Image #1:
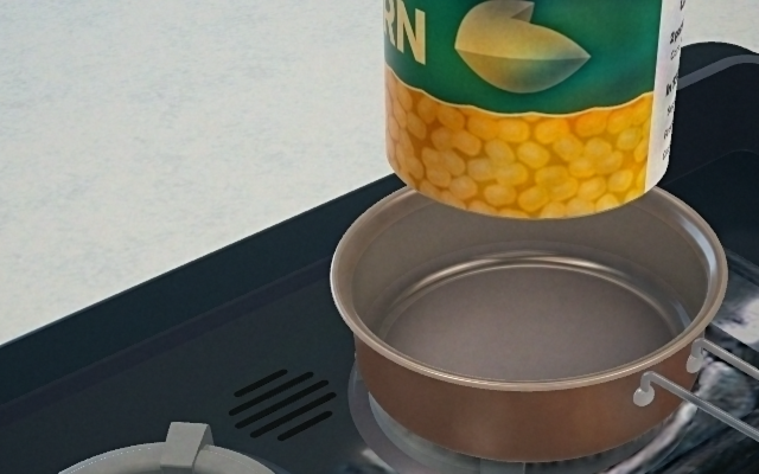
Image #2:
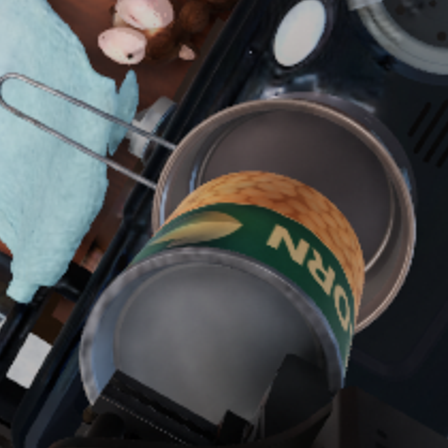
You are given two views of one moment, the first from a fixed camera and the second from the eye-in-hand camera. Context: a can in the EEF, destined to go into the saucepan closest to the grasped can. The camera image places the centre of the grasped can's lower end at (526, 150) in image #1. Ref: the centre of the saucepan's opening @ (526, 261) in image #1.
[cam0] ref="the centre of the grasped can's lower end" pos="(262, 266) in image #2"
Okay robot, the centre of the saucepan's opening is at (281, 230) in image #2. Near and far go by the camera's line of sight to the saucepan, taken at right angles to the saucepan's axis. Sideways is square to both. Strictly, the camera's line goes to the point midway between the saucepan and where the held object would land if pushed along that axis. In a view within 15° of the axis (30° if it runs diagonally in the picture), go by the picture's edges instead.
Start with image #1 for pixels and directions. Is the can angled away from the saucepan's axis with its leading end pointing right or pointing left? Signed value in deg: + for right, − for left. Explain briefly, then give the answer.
Leading end at (526, 150)
30 mm back along its center line: (531, 31)
If it were straight, that would be at (523, 35)
The difference has a component of 8.1 px right
At about 4.5 px/mm, that's 8.1 / 4.5 = 1.8 mm
Its tail end leans asin(1.8 / 30) = 3° that way, so its leading end points left
Answer: -3

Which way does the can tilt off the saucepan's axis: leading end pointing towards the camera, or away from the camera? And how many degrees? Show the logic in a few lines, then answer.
Leading end at (526, 150)
30 mm back along its center line: (531, 31)
If it were straight, that would be at (523, 35)
The difference has a component of 3.6 px away from the camera
At about 2.0 px/mm, that's 3.6 / 2.0 = 1.8 mm
Its tail end leans asin(1.8 / 30) = 3° that way, so its leading end points towards the camera
Answer: 3 degrees towards
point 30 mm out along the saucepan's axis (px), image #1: (524, 157)
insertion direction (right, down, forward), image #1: [0.08, 0.82, 0.56]
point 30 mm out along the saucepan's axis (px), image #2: (264, 263)
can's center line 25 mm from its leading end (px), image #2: (241, 308)
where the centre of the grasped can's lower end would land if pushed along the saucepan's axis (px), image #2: (280, 230)
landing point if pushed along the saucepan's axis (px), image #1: (528, 261)
